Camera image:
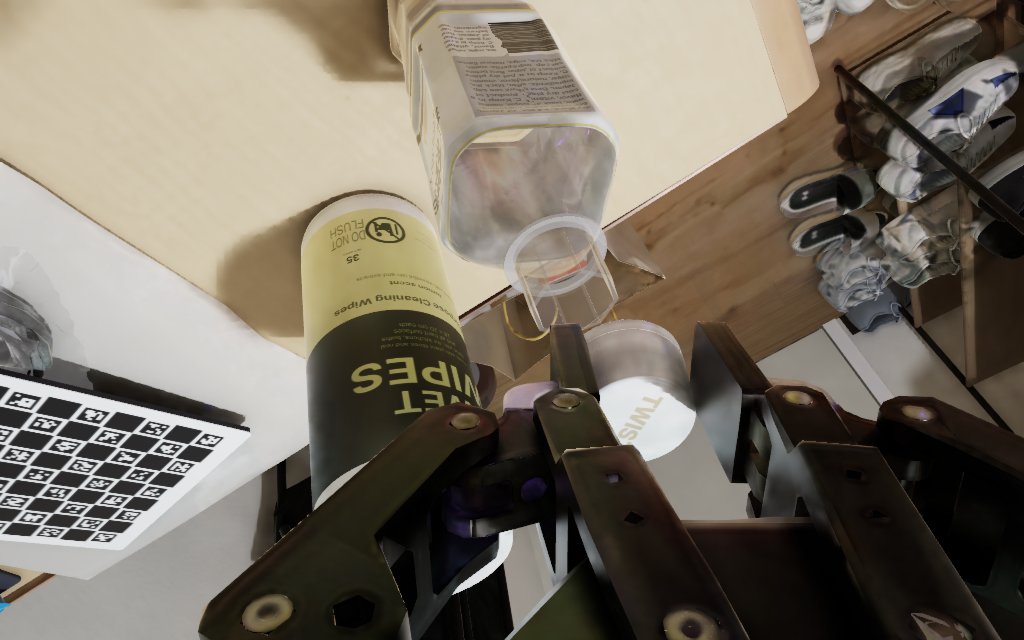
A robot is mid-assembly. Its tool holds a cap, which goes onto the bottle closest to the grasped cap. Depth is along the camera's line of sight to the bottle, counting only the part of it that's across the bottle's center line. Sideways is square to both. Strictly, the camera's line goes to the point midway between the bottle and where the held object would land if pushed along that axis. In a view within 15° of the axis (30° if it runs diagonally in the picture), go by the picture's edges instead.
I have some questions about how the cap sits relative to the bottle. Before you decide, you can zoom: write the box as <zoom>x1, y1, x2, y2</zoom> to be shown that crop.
<zoom>460, 210, 750, 500</zoom>
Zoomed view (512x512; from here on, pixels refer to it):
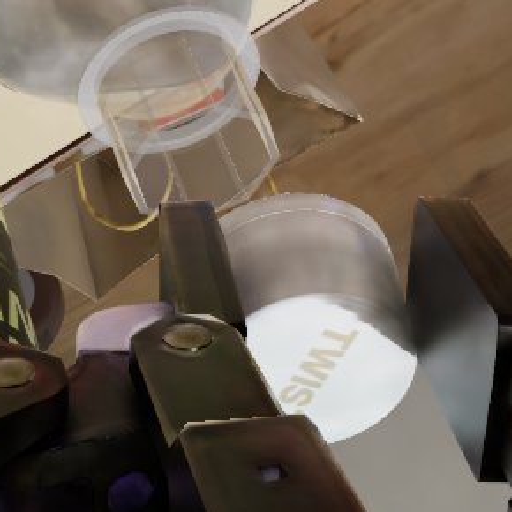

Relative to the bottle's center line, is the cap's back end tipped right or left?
left

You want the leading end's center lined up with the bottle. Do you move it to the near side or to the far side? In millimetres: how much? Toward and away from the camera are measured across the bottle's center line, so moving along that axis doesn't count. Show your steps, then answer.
Leading end at [285, 277], bottle at [203, 166]
Gap along the axis ≈ 23.1 mm
Pushed straight on, it lands at [239, 172]
Its miss has a component of 19.9 px to the far side
Scale that way ≈ 4.01 px/mm
Offset = 19.9 / 4.01 = 5.0 mm
Final answer: near side, 5.0 mm

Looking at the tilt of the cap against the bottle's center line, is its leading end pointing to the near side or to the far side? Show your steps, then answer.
If it were straight, the cap would be seen about 55° from end-on
It's seen about 40° from end-on
Its back end leans 55 - 40 = 15° to the near side, so its leading end points to the far side
Final answer: far side

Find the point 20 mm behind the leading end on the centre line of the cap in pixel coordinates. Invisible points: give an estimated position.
[309, 367]

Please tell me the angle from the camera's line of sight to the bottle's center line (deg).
48 degrees

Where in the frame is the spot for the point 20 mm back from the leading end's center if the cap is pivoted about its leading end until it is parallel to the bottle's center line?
[332, 383]
